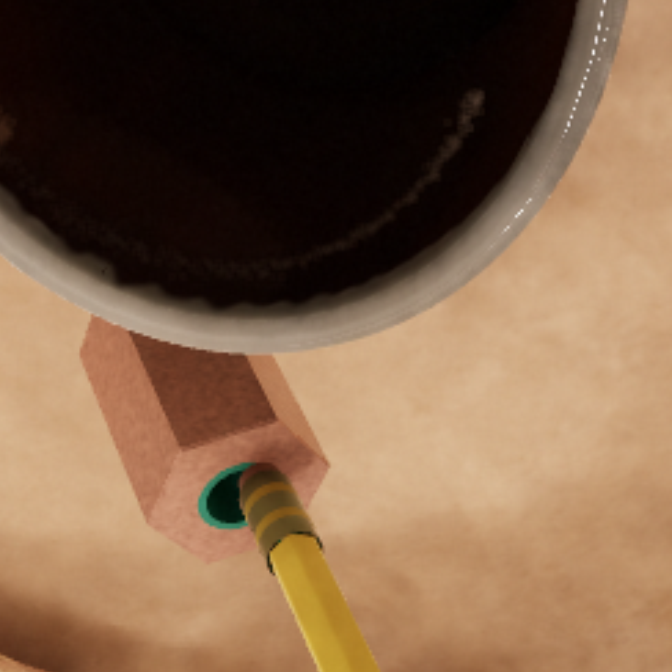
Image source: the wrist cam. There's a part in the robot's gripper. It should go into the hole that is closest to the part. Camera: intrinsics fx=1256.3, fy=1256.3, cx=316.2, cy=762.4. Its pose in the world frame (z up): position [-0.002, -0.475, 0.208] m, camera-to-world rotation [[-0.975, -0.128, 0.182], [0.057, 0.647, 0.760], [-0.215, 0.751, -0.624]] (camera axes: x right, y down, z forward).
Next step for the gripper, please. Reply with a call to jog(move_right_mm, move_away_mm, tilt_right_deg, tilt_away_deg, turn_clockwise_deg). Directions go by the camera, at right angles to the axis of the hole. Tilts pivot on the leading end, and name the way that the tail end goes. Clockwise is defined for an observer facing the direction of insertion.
jog(-3.4, 3.3, 0, 9, 0)
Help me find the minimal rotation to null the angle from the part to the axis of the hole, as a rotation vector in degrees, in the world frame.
[-8, -3, -4]
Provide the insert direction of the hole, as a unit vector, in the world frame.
[0.53, -0.16, -0.83]
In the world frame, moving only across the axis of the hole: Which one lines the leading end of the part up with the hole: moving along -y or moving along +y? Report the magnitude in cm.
0.40 cm +y
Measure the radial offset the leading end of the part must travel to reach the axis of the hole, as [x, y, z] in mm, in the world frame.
[2.4, 4.0, 0.7]
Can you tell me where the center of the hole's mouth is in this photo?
(240, 496)
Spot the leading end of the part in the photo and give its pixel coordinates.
(258, 477)
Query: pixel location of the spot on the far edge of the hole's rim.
(251, 518)
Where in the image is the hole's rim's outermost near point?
(229, 474)
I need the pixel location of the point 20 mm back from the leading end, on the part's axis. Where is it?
(300, 566)
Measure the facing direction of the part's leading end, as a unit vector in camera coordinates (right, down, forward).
[-0.30, -0.72, 0.63]
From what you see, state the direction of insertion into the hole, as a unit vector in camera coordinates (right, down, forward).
[-0.35, -0.80, 0.49]
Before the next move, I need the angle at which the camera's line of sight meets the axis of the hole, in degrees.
48
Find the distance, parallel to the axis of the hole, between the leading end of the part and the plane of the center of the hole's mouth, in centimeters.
0.12 cm
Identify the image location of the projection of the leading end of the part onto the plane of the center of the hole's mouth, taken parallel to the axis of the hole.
(255, 471)
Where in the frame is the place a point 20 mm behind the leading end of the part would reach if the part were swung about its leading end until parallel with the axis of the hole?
(308, 581)
